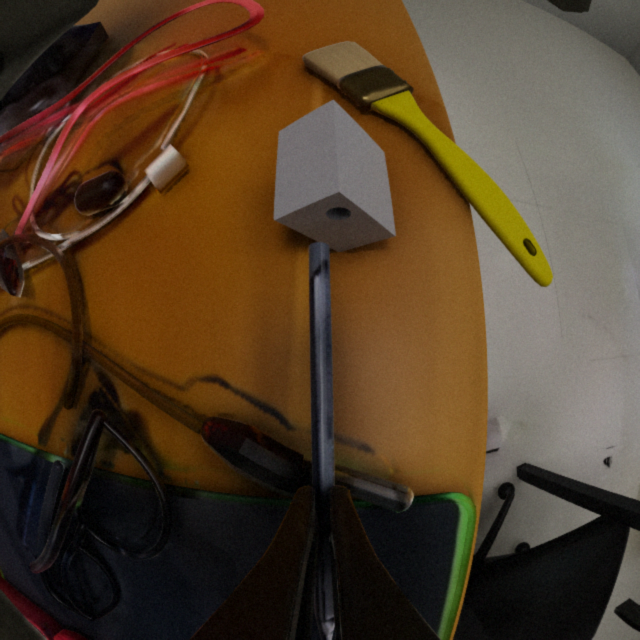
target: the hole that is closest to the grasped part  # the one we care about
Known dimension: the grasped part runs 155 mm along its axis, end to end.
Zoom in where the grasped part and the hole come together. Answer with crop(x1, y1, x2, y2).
crop(260, 190, 410, 340)
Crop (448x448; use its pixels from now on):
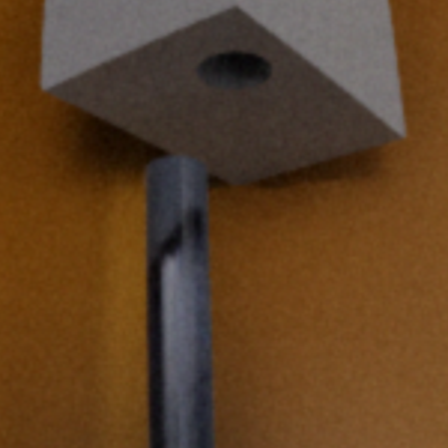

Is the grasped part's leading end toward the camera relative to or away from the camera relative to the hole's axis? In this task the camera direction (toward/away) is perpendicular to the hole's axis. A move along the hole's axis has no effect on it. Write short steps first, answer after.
Leading end at (176, 168), hole at (234, 71)
Gap along the axis ≈ 9.8 mm
Pushed straight in, it lands at (174, 94)
Its miss has a component of 21.6 px away from the camera
Scale that way ≈ 4.16 px/mm
Offset = 21.6 / 4.16 = 5.2 mm
Answer: away

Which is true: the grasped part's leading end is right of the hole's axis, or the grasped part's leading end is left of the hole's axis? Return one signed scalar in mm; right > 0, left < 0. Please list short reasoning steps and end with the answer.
Leading end at (176, 168), hole at (234, 71)
Gap along the axis ≈ 9.8 mm
Pushed straight in, it lands at (174, 94)
Its miss has a component of 60.7 px left
Scale that way ≈ 8.64 px/mm
Offset = 60.7 / 8.64 = 7.0 mm
Answer: -7.0

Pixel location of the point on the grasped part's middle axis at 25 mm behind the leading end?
(180, 382)

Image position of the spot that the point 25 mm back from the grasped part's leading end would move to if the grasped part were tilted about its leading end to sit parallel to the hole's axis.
(179, 382)
